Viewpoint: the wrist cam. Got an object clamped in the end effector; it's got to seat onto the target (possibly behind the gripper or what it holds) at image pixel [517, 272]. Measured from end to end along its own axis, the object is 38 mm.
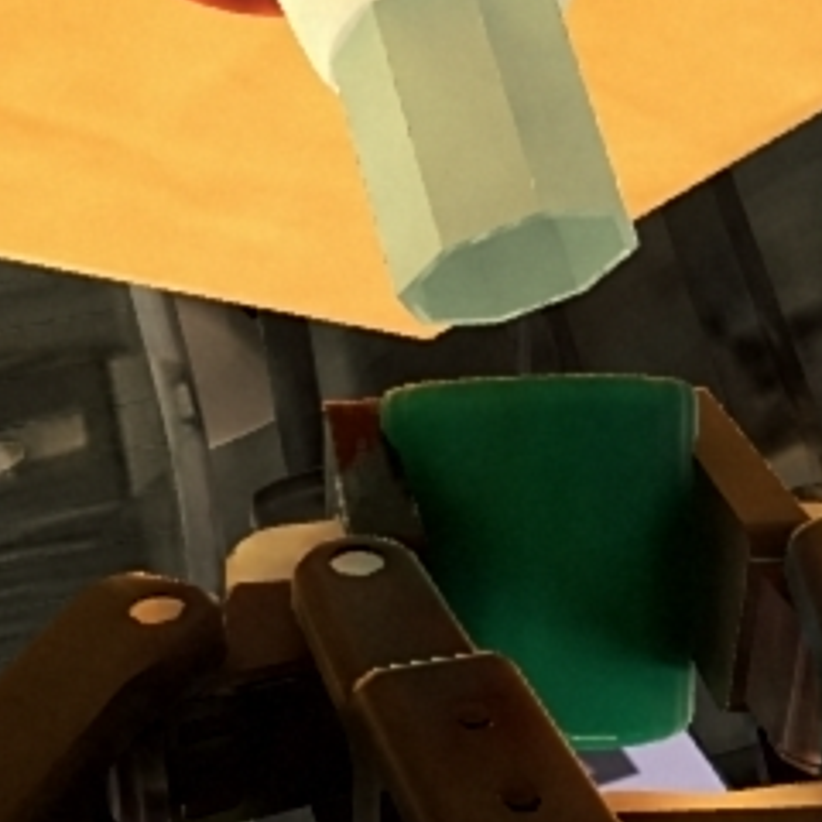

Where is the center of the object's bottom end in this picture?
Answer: (534, 386)
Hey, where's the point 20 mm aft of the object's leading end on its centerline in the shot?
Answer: (536, 564)
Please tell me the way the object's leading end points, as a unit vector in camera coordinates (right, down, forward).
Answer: [-0.02, -1.00, -0.03]
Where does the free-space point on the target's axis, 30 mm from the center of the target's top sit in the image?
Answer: (592, 512)
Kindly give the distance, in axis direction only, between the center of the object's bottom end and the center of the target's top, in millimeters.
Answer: 15.0
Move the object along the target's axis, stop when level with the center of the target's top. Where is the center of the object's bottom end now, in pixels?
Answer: (498, 267)
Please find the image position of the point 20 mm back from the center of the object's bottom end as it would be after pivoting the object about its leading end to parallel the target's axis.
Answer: (586, 554)
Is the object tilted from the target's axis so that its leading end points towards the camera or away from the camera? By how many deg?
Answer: 14° towards
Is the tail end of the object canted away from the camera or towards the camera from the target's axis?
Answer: Away
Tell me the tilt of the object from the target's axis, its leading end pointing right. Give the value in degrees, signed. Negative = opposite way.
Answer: 16
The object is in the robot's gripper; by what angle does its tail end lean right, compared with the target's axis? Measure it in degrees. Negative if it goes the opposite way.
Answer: -16
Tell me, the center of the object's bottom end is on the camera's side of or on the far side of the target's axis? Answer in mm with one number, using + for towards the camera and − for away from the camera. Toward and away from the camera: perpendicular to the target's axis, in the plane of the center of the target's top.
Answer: 3.4
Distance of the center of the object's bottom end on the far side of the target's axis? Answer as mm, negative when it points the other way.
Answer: -3.4
